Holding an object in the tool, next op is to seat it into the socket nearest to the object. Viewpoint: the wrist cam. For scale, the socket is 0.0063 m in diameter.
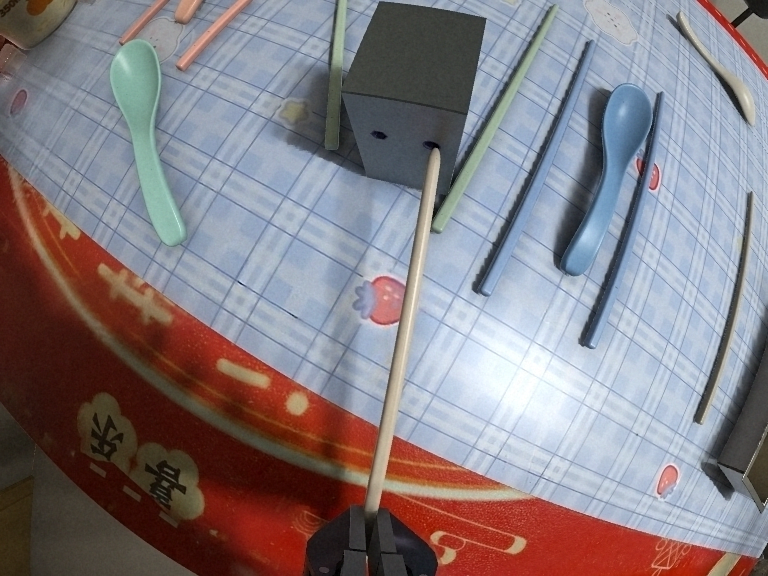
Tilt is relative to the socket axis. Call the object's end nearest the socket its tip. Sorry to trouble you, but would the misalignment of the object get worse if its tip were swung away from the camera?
No

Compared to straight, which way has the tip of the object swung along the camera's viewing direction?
Toward the camera

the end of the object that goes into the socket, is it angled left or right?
left

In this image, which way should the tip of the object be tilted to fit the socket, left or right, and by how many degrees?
Right, 5 degrees

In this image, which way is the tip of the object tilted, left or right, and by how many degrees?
Left, 5 degrees

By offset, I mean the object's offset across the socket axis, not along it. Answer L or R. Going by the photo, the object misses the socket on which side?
R

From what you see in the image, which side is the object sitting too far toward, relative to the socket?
The right

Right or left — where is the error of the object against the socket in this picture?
Right
